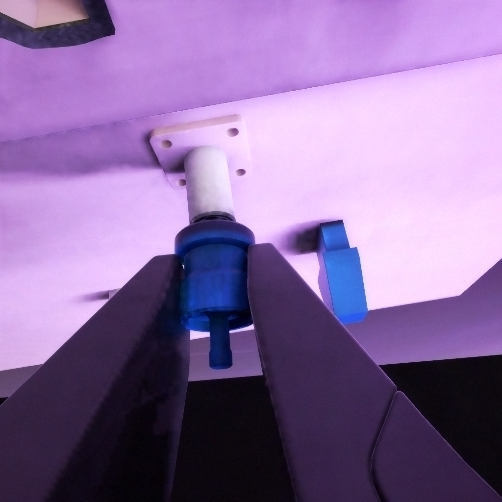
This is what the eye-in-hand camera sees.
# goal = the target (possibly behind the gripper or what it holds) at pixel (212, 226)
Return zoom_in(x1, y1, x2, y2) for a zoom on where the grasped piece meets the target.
zoom_in(100, 150, 330, 380)
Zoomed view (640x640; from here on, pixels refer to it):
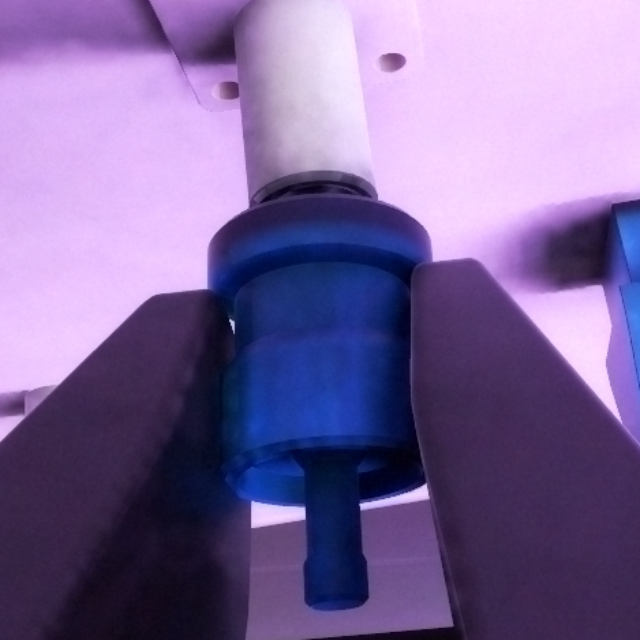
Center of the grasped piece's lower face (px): [320, 246]
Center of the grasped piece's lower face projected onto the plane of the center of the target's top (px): [314, 197]
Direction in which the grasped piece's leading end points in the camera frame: [-0.08, -0.90, 0.44]

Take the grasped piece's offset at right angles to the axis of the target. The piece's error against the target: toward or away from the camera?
Toward

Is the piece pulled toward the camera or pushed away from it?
pulled
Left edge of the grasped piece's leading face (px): [208, 253]
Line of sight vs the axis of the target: 61°
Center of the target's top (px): [314, 212]
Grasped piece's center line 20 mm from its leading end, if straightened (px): [357, 569]

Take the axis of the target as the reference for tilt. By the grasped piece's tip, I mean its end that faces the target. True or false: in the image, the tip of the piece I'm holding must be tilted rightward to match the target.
False
